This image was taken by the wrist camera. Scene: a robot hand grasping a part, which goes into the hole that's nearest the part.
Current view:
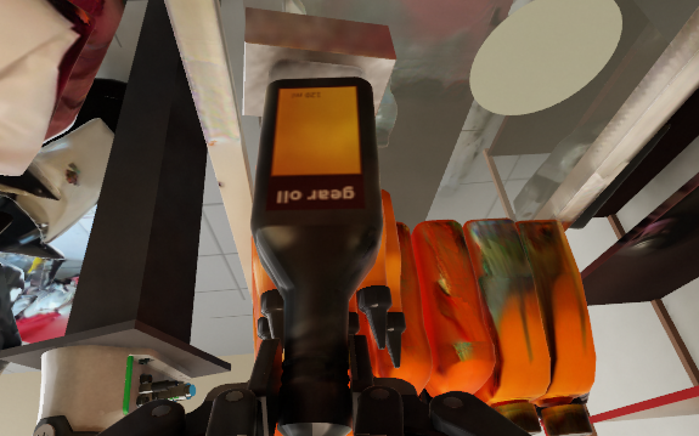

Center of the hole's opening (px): (316, 88)
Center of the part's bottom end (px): (319, 101)
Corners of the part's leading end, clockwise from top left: (266, 78), (370, 74), (367, 122), (274, 125)
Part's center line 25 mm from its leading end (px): (319, 132)
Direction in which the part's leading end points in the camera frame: [0.01, -0.84, 0.54]
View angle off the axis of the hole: 39°
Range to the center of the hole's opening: 27.9 cm
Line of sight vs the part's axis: 39°
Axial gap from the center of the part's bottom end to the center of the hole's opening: 24.1 mm
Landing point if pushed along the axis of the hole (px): (316, 73)
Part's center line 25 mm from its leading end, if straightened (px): (322, 133)
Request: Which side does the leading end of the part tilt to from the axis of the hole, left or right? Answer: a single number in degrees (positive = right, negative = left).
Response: 5
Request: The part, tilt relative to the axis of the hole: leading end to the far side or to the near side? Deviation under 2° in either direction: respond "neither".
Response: neither
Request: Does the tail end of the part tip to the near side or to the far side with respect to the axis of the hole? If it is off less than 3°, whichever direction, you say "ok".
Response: ok
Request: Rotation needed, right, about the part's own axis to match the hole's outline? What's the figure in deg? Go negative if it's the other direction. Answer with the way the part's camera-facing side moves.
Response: 13
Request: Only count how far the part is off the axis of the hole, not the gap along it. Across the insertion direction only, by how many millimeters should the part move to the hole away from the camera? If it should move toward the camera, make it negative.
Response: +10.5 mm
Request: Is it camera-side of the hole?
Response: Yes.
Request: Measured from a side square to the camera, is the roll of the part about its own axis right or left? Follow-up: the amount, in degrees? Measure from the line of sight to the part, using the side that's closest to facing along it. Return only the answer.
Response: 4° left
